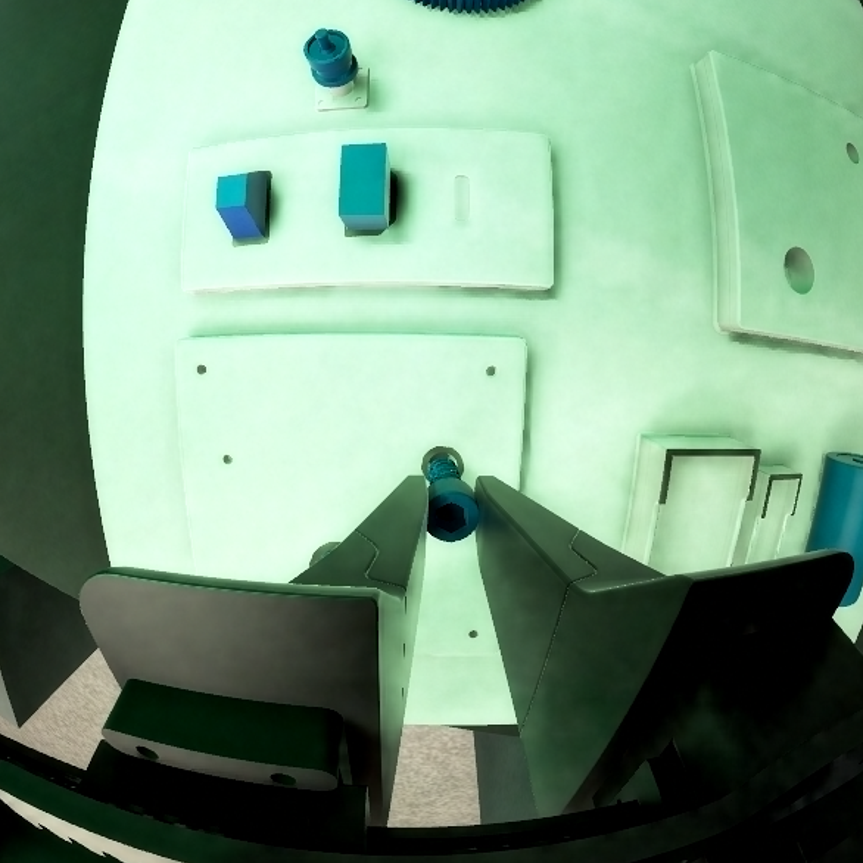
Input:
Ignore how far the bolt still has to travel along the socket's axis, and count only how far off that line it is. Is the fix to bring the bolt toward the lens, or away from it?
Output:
Away from the lens, 2.2 mm.

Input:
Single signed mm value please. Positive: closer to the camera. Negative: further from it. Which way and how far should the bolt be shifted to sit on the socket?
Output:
-2.2

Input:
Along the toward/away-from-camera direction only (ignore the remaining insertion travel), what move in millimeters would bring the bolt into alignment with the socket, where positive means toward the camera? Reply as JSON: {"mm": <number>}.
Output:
{"mm": -2.2}

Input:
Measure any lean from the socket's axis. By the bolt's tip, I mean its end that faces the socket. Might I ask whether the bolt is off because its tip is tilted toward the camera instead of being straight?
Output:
Yes

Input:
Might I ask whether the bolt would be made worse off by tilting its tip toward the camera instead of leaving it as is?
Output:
Yes
